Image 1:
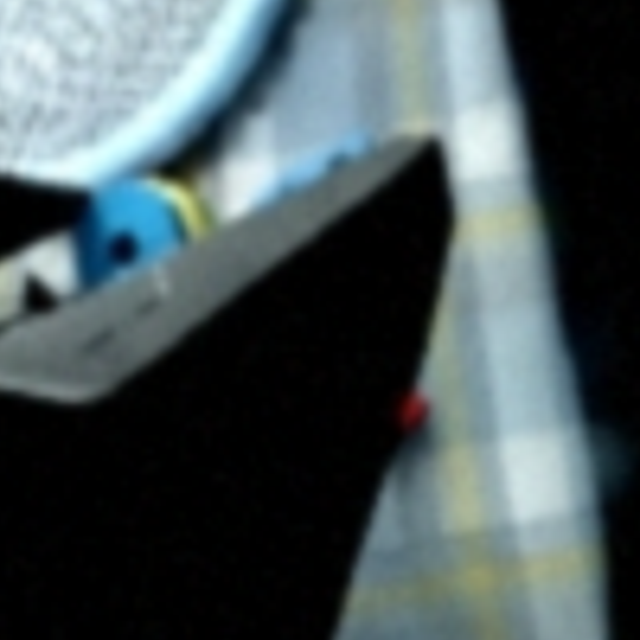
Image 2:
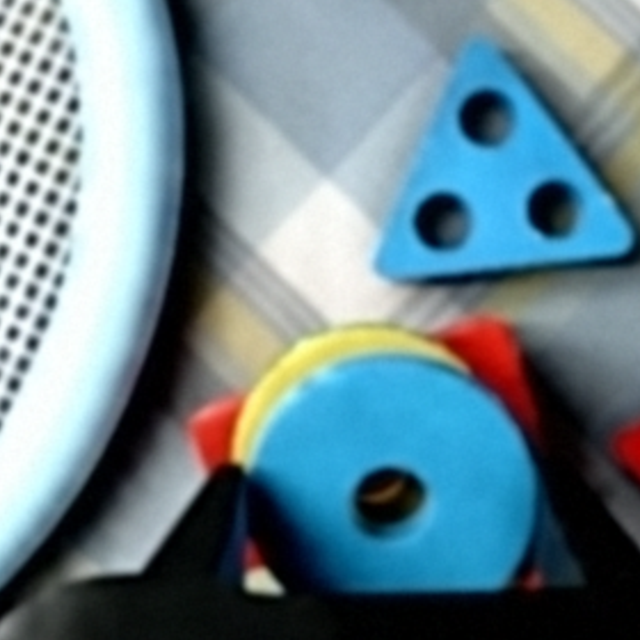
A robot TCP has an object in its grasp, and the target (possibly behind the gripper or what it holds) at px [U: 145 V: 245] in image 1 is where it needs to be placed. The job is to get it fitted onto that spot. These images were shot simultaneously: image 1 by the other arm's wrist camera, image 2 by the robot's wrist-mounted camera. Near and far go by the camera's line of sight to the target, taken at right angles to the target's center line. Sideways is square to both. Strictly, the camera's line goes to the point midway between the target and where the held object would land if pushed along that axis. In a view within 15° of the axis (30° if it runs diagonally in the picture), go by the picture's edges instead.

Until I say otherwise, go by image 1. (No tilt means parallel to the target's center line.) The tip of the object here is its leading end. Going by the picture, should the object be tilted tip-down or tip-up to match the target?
tip-down
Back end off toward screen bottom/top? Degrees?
Toward screen bottom, 9°
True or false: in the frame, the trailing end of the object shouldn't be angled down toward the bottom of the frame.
True
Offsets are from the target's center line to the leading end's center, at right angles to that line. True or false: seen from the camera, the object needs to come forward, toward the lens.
False
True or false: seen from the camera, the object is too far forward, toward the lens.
True
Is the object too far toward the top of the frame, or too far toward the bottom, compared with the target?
Too far toward the bottom
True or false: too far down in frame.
True
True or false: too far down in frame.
True
